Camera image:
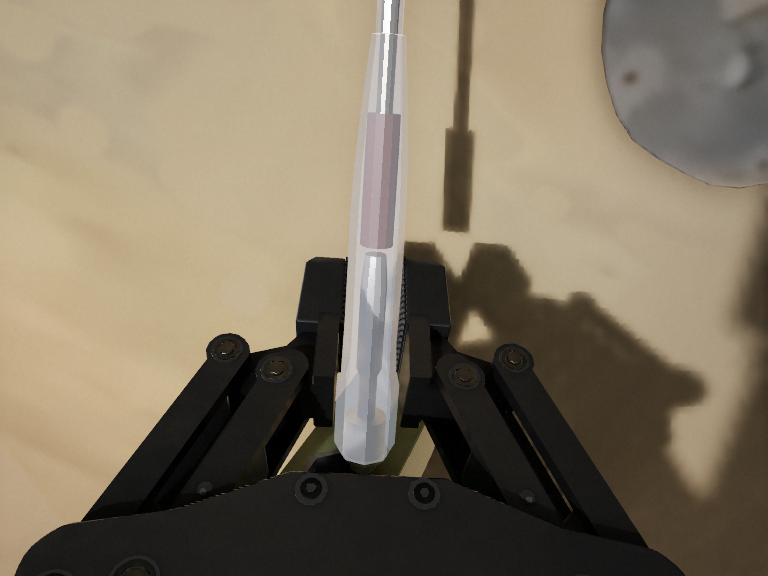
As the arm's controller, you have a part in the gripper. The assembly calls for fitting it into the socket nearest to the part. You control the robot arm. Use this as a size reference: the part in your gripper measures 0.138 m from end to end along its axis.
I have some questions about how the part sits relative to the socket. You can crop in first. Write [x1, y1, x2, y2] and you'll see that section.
[250, 290, 500, 540]
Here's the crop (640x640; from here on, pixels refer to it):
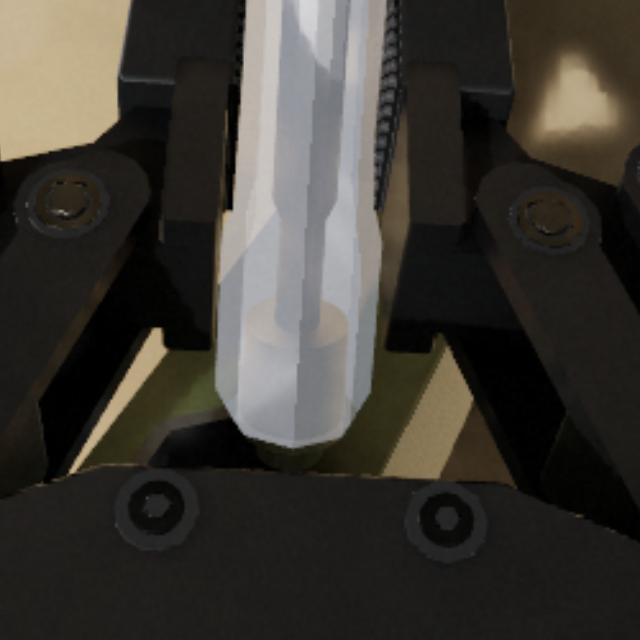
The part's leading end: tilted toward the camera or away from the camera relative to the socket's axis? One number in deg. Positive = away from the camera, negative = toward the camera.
-8
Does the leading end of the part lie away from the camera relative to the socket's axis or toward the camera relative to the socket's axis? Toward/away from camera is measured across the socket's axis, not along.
Away
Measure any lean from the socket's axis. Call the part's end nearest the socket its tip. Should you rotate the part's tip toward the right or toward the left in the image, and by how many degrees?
Toward the left, 3°
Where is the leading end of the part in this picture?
(289, 455)
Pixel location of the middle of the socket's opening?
(225, 475)
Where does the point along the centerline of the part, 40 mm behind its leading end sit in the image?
(313, 47)
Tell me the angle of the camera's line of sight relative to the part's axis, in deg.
55°
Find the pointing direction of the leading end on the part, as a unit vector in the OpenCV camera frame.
[-0.06, 0.94, 0.32]
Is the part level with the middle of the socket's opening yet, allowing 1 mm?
Yes
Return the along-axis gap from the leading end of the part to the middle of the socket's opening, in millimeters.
1 mm
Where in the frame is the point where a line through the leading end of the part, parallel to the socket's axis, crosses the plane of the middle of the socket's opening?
(288, 463)
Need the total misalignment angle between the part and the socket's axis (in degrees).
8°
